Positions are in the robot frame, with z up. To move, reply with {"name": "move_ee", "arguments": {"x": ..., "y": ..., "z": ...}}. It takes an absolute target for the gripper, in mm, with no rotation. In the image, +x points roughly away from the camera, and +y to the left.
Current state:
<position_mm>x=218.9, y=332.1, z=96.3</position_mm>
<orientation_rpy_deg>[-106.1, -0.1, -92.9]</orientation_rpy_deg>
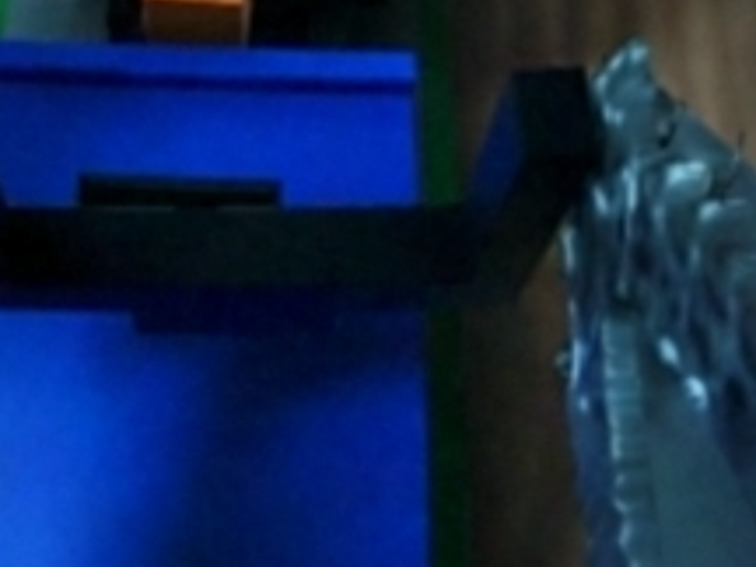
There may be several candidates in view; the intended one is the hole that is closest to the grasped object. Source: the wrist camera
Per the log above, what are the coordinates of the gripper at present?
x=218.9, y=332.1, z=96.3
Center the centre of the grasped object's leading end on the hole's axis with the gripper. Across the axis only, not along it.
{"name": "move_ee", "arguments": {"x": 234.1, "y": 338.0, "z": 96.3}}
